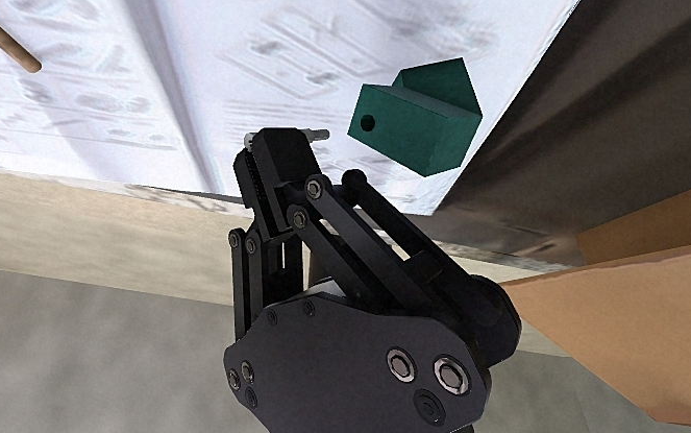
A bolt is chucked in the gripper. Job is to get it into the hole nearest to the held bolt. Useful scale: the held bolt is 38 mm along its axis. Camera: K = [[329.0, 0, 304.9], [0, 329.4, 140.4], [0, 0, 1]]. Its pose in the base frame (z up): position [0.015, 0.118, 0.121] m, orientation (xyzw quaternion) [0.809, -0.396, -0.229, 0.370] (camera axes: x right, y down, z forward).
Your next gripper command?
Shift the bolt 3.7 mm up in the image and 8.3 mm toward the camera. Then guide it straight in.
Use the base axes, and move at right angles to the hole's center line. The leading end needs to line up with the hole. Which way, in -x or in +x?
+x
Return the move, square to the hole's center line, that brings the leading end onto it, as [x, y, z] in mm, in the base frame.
[9.0, -0.3, 0.4]
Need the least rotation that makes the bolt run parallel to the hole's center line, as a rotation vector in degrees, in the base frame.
[-2, -1, 1]
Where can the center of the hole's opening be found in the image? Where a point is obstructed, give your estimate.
(367, 122)
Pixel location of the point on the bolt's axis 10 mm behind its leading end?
(308, 136)
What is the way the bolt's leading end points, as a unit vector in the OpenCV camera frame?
[0.70, -0.08, 0.71]
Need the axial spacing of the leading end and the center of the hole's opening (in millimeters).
17.4
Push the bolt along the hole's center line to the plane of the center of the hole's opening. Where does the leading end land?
(352, 132)
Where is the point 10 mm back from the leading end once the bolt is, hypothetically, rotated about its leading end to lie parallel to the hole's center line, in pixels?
(308, 135)
